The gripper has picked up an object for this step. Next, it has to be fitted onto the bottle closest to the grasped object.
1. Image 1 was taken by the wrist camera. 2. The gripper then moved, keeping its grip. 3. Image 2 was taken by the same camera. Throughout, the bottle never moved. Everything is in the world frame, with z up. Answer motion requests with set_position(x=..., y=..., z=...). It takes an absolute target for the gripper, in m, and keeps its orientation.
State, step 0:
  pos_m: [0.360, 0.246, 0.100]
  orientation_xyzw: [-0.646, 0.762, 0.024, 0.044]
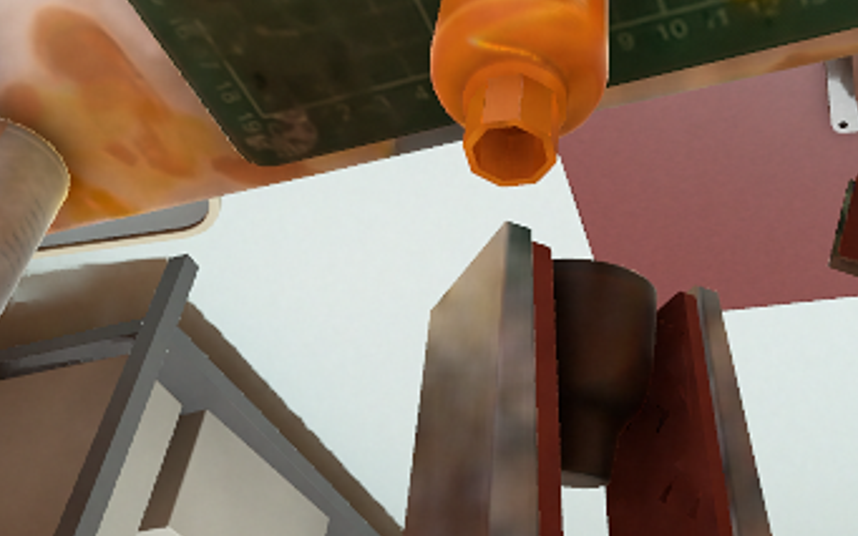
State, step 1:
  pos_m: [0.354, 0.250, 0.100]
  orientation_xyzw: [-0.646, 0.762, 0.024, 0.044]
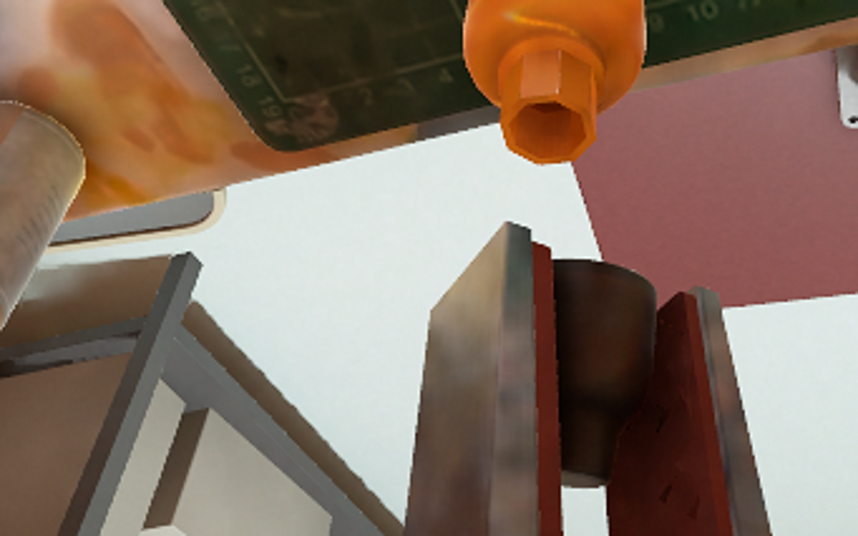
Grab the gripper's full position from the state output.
[0.354, 0.250, 0.100]
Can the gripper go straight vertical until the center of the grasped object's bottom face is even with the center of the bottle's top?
set_position(x=0.354, y=0.250, z=0.070)
